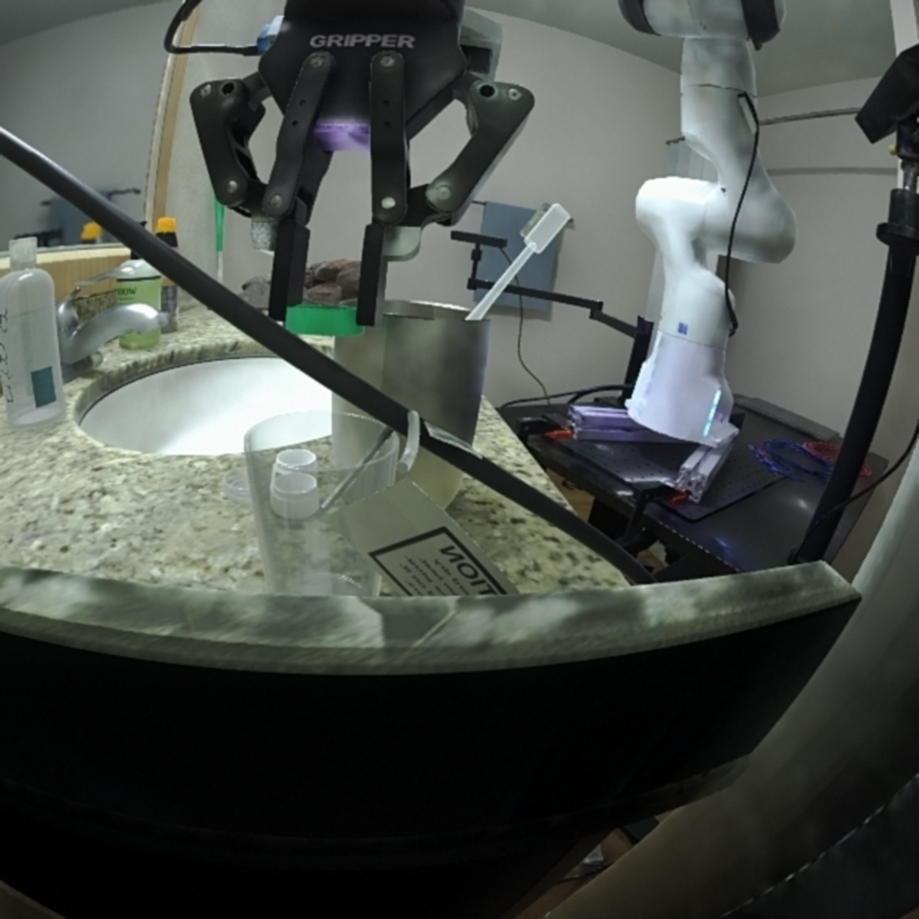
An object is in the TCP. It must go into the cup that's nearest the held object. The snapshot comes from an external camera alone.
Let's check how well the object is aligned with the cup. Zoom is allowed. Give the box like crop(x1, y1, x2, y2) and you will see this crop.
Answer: crop(190, 280, 490, 580)
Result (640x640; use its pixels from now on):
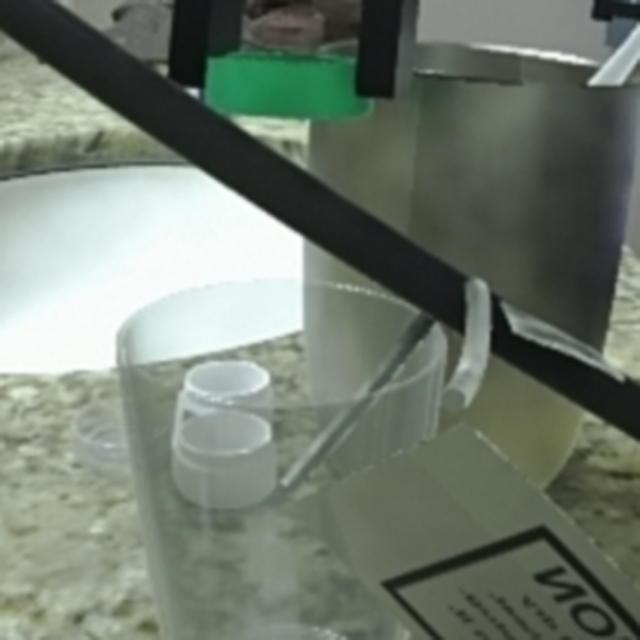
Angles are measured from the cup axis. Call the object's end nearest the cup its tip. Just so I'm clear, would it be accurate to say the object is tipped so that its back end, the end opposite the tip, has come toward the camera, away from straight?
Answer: No
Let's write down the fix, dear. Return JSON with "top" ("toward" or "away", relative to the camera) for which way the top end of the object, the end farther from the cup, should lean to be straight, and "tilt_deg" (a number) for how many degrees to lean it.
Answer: {"top": "toward", "tilt_deg": 4}
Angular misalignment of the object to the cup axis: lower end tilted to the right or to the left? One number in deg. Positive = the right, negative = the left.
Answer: 0
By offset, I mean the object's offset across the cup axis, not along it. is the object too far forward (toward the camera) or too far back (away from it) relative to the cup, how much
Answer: too far back, 31.0 mm
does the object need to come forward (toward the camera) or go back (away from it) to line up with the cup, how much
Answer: forward, 31.0 mm
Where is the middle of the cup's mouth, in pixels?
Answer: [281, 332]
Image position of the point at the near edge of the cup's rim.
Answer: [280, 402]
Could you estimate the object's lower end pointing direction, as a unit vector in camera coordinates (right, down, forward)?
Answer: [-0.11, 0.93, 0.34]
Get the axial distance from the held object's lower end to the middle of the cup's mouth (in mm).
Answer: 30.0
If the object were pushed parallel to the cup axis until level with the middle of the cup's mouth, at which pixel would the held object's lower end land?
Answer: [281, 270]
